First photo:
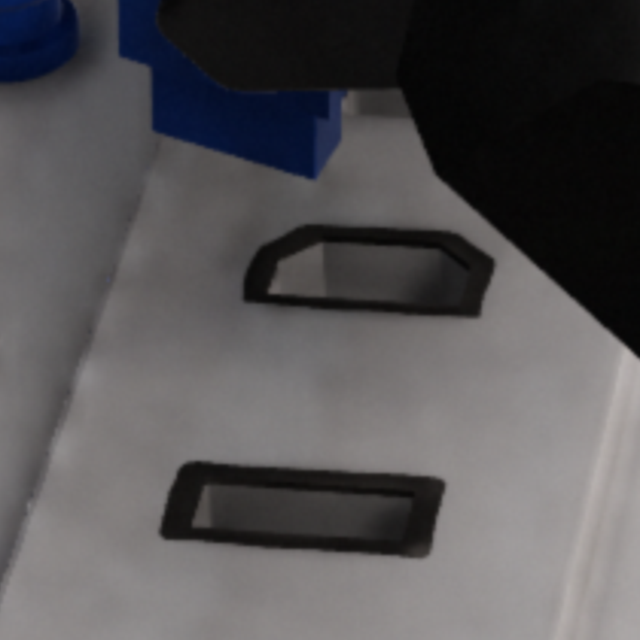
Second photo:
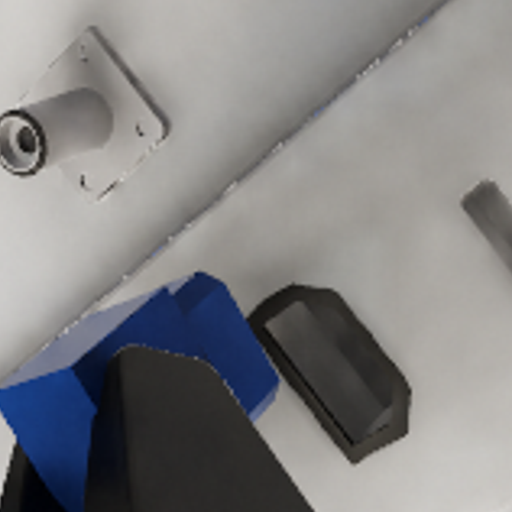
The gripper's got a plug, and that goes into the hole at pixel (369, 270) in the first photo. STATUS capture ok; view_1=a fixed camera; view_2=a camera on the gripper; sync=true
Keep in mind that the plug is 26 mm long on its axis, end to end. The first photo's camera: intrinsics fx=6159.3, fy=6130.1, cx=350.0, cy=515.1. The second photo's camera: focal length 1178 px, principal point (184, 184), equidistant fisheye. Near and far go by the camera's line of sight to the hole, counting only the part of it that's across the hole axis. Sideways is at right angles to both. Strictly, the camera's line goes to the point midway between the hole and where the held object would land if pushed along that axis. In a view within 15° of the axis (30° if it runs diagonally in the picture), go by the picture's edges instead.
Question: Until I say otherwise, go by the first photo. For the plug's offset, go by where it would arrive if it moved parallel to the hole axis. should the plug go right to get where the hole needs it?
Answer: yes
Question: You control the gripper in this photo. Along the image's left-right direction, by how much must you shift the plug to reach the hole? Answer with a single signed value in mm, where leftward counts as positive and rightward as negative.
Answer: -10.1 mm
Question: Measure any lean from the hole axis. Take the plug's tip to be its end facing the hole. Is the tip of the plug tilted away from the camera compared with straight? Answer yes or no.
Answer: yes
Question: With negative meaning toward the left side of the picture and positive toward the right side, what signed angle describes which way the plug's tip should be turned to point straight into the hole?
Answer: +3°
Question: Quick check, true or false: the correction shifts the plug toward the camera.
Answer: True
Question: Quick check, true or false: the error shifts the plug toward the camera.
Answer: False
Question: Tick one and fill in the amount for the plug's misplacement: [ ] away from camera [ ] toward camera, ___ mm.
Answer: Away from camera, 3.0 mm
